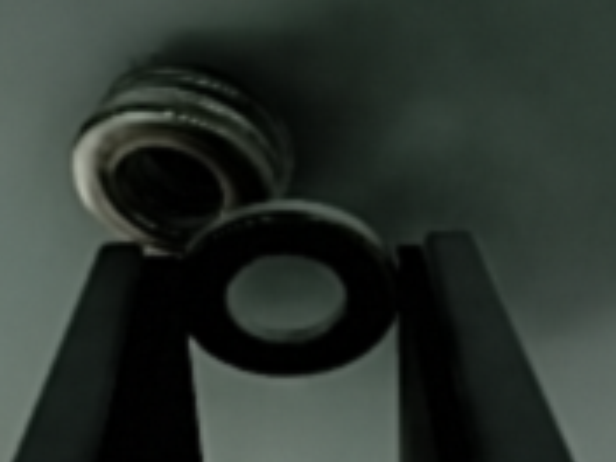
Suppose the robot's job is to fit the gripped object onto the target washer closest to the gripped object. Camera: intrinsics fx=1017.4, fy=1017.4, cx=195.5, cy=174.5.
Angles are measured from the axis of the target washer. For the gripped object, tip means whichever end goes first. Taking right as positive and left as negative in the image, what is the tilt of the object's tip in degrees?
-11°
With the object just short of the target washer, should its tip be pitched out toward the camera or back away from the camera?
Out toward the camera
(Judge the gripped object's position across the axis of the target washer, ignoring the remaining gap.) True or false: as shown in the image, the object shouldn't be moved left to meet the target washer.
False
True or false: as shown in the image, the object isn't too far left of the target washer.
True
